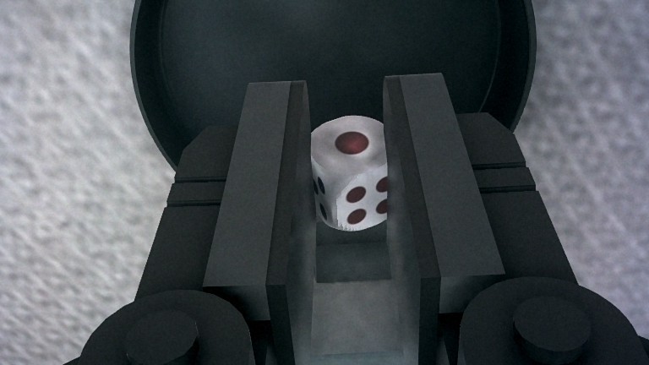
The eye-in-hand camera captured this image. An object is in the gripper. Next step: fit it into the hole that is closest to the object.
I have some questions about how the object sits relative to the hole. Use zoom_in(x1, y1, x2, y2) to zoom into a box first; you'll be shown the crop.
zoom_in(200, 65, 500, 365)
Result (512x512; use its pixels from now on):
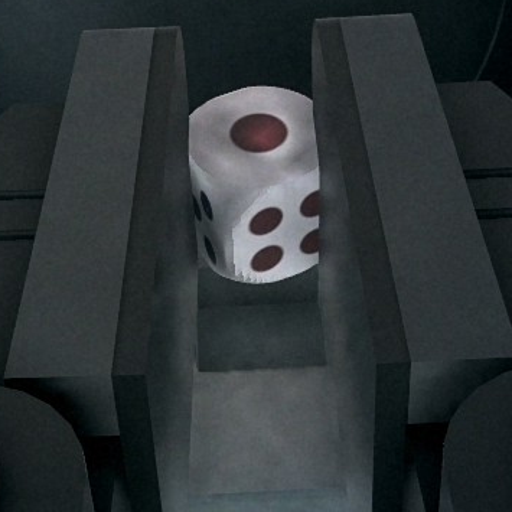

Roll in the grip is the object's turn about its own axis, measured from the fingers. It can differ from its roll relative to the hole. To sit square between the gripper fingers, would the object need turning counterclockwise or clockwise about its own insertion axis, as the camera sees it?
Clockwise

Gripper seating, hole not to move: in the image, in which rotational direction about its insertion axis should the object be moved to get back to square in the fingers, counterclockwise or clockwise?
Clockwise

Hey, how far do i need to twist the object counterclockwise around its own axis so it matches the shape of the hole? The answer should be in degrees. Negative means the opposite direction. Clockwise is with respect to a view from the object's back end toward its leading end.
-21

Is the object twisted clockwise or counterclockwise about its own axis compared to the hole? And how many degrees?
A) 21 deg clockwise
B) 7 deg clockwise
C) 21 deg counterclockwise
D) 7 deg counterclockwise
C

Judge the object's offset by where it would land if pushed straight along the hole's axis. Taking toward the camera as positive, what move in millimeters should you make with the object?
-6.9 mm

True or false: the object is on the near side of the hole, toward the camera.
True

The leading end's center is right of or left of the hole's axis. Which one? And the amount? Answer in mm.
right, 0.4 mm

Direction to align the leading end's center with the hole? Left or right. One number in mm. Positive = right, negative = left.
-0.4
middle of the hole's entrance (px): (260, 314)
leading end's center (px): (262, 232)
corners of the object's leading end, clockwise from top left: (174, 210), (293, 168), (354, 255), (227, 302)
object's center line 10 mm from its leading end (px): (259, 142)
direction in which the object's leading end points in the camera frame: [0.05, 0.69, 0.72]
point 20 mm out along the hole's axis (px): (255, 169)
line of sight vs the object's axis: 43 deg
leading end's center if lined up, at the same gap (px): (255, 171)
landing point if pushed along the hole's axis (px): (266, 373)
